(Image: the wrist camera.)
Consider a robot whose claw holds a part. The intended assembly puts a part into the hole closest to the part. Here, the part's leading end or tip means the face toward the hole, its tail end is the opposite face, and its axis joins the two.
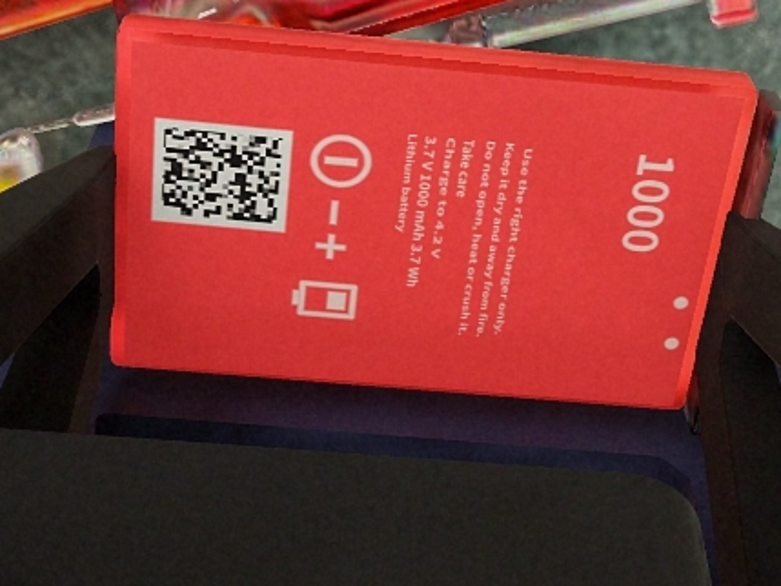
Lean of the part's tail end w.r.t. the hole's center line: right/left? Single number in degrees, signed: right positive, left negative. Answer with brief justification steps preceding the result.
Leading end at (415, 388)
30 mm back along its center line: (444, 161)
If it were straight, that would be at (447, 175)
The difference has a component of 4.9 px left
At about 9.36 px/mm, that's 4.9 / 9.36 = 0.5 mm
Its tail end leans asin(0.5 / 30) = 1° that way, so its leading end points right
So: -1
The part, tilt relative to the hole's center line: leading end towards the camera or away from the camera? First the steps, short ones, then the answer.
If it were straight, the part would be seen about 49° from end-on
It's seen about 55° from end-on
Its tail end leans 55 - 49 = 6° away from the camera, so its leading end points towards the camera
So: Towards
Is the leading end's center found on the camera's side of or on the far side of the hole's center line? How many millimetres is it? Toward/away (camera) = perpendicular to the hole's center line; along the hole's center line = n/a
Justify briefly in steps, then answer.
Leading end at (415, 388), hole at (399, 457)
Gap along the axis ≈ 7.3 mm
Pushed straight in, it lands at (408, 434)
Its miss has a component of 24.0 px away from the camera
Scale that way ≈ 5.82 px/mm
Offset = 24.0 / 5.82 = 4.1 mm
So: Far side, 4.1 mm
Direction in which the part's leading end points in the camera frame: [-0.14, 0.87, 0.47]
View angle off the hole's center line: 47°
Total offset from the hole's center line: 4.2 mm
